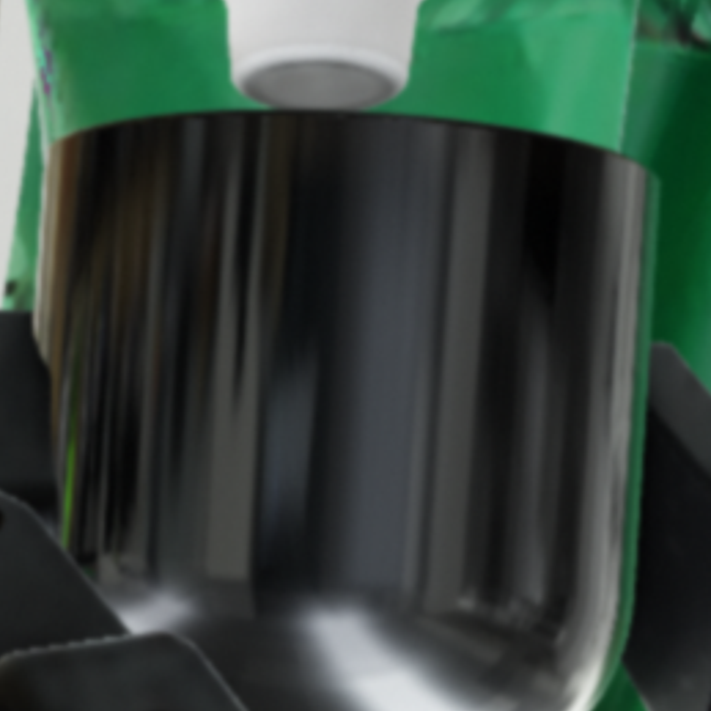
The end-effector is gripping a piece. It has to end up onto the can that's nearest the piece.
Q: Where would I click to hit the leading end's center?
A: (341, 175)

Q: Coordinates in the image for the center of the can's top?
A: (318, 88)

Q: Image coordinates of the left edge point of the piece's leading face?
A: (47, 161)

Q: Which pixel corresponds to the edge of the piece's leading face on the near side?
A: (346, 109)

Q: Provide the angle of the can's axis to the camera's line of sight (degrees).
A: 70

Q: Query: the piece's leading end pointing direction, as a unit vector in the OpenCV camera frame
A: [0.09, -0.99, 0.11]

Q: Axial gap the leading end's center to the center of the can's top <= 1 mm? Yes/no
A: no

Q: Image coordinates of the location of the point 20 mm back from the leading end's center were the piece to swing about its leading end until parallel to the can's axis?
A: (333, 395)

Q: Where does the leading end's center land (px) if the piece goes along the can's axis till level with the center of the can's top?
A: (344, 96)

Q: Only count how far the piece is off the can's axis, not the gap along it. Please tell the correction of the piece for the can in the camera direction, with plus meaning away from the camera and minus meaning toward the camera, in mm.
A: -2.1 mm

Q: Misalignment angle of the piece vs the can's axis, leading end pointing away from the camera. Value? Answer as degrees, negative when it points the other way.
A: -6

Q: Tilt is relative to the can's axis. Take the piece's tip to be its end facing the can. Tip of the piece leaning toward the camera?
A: Yes

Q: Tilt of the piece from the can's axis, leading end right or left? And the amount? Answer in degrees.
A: 1° right

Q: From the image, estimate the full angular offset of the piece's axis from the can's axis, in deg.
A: 7
